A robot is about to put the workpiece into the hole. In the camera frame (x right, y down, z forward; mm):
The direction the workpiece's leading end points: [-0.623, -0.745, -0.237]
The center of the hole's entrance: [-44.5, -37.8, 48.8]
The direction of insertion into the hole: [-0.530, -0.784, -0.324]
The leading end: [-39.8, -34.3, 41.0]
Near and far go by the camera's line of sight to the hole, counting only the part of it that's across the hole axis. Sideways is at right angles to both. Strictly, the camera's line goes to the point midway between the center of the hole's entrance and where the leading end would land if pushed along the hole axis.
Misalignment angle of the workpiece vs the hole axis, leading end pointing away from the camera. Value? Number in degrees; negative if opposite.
6

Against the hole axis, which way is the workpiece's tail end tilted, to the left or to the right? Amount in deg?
Right, 4 degrees

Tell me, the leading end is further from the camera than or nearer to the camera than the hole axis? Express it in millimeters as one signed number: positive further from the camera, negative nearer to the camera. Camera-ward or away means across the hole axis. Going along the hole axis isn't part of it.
-9.4

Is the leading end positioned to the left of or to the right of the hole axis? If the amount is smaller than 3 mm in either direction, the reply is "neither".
neither
